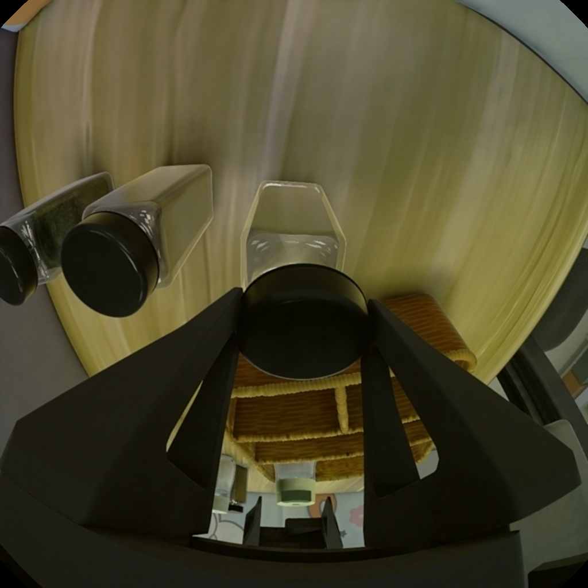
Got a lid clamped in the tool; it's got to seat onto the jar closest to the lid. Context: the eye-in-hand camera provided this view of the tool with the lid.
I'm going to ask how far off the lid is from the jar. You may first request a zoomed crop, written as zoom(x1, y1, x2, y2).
zoom(220, 190, 430, 400)
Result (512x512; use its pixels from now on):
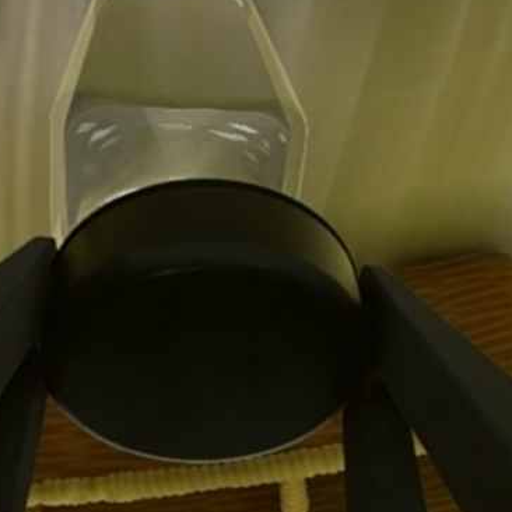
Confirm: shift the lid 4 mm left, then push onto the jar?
No. Swing the lid's tail end 5° toward the camera, pivoting on its leading end. Then make that move, and push it straight on.
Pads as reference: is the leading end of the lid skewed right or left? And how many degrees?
left, 3°
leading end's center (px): (202, 305)
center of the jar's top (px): (174, 288)
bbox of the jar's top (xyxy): [45, 175, 302, 376]
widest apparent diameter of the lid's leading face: 310 px
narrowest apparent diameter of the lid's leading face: 221 px
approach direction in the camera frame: [-0.02, -0.59, 0.80]
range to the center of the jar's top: 9.7 cm
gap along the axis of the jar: 4 mm
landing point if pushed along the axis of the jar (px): (201, 285)
